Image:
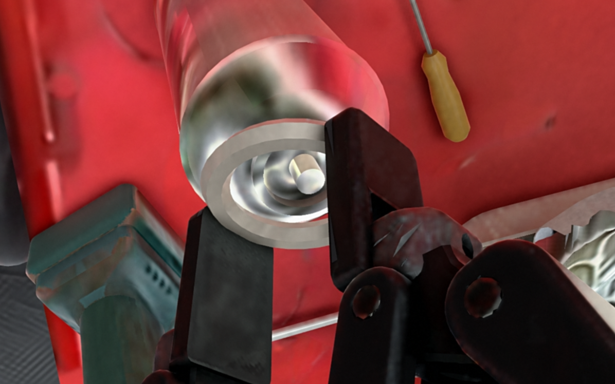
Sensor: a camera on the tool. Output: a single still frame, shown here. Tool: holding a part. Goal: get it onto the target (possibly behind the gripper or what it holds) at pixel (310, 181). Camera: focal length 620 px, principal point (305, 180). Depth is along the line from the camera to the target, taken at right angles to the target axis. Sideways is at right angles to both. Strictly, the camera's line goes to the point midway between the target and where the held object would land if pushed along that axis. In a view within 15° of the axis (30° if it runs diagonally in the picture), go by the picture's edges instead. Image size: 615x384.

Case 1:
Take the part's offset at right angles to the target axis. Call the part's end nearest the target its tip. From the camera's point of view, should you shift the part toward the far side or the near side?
The far side

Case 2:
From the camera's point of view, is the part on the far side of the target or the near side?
The near side

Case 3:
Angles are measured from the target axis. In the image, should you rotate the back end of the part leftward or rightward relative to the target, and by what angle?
Rightward, 20°

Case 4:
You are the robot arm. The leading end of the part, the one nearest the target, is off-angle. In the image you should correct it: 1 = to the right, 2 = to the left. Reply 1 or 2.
2

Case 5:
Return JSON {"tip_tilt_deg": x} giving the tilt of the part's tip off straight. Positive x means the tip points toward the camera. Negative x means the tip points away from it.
{"tip_tilt_deg": 12}

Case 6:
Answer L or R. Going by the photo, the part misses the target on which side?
L

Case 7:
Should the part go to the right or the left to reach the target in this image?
The right

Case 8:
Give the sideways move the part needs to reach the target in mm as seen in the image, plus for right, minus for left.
+3.2 mm
